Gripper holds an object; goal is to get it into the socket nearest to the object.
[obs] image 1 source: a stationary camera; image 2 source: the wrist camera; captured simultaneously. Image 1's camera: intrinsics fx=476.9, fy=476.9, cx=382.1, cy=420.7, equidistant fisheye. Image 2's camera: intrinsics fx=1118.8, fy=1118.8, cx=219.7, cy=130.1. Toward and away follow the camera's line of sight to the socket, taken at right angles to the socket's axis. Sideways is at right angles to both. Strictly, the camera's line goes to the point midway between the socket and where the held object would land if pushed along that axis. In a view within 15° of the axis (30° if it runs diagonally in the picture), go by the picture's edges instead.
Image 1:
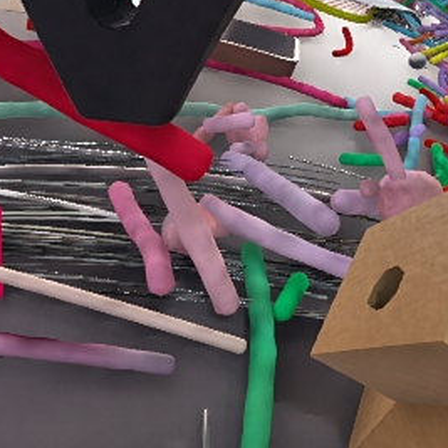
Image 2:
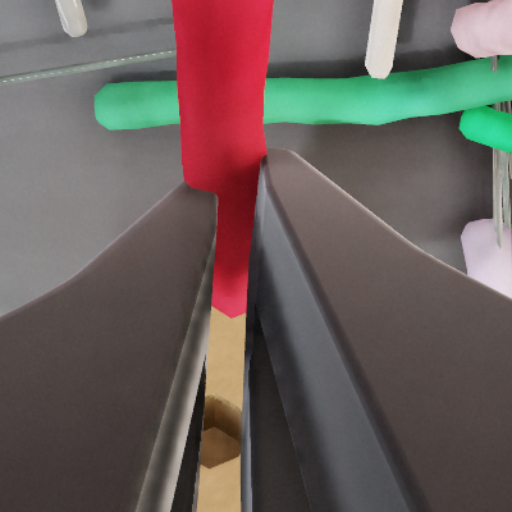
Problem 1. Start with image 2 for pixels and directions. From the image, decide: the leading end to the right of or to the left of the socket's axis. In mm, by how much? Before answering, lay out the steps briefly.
Leading end at (233, 295), socket at (212, 430)
Gap along the axis ≈ 34.5 mm
Pushed straight in, it lands at (228, 431)
Its miss has a component of 16.1 px to the right
Scale that way ≈ 8.11 px/mm
Offset = 16.1 / 8.11 = 2.0 mm
So: right, 2.0 mm
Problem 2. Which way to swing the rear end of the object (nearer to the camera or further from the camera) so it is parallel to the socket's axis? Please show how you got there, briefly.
If it were straight, the object would be seen about 29° from end-on
It's seen about 25° from end-on
Its rear end leans 29 - 25 = 4° nearer to the camera, so its leading end points further from the camera
So: further
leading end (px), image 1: (208, 170)
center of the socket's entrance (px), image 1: (384, 288)
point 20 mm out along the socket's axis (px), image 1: (284, 224)
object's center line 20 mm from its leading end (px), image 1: (101, 104)
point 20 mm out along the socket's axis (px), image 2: (213, 358)
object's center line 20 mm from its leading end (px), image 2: (235, 194)
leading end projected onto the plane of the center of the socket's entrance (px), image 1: (385, 280)
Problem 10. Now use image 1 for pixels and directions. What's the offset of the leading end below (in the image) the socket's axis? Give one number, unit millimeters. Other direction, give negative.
-1.2
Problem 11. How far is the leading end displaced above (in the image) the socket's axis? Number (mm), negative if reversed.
1.2
